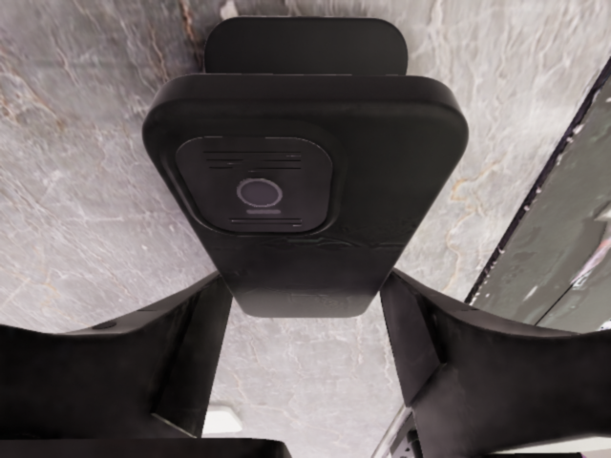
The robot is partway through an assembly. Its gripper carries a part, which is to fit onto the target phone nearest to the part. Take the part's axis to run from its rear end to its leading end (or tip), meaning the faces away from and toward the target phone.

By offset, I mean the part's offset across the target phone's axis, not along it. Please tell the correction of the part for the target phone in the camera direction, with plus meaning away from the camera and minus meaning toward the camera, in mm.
-3.1 mm

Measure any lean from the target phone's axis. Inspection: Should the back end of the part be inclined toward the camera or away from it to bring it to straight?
The back end should be inclined 19° toward the camera.

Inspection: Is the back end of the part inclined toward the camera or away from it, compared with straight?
The back end is inclined 19° away from the camera.
